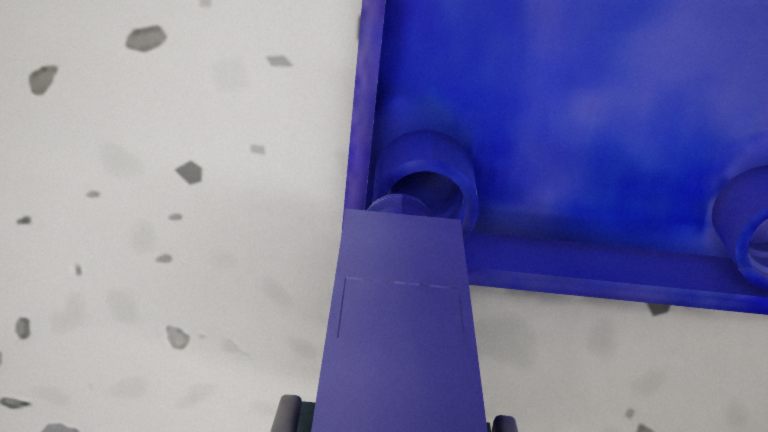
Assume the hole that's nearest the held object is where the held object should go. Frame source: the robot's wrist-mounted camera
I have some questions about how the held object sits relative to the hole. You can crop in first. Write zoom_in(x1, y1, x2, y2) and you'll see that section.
zoom_in(220, 130, 520, 430)
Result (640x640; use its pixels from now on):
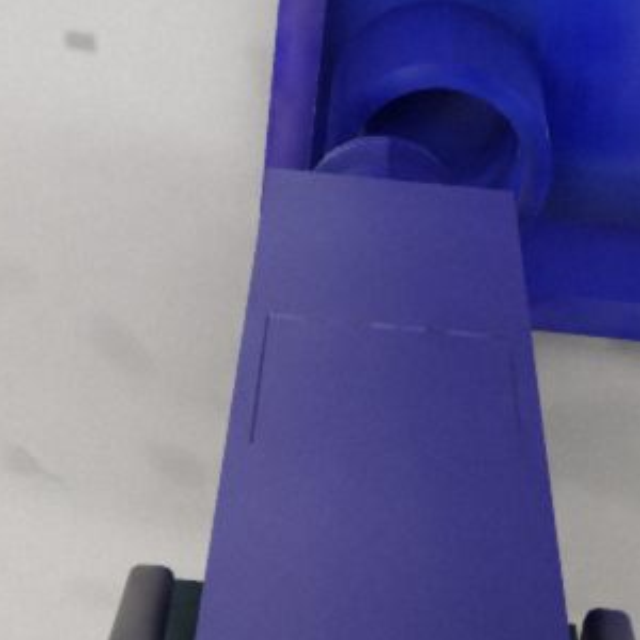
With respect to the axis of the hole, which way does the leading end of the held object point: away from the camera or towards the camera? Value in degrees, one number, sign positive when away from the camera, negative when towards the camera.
2.2
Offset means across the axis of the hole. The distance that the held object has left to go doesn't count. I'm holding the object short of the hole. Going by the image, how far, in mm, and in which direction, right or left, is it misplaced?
7.9 mm, left
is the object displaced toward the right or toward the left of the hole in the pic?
toward the left
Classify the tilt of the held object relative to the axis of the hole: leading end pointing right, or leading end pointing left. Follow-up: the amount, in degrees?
Left, 0.3°
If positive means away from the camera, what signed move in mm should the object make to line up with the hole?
+2.6 mm
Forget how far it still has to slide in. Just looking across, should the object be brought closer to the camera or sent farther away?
farther away
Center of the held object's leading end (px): (380, 203)
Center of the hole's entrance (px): (437, 168)
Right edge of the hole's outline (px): (525, 168)
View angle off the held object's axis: 24.6°
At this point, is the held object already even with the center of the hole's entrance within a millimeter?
No
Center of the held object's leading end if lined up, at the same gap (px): (439, 220)
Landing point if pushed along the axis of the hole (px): (382, 151)
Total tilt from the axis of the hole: 2.2°
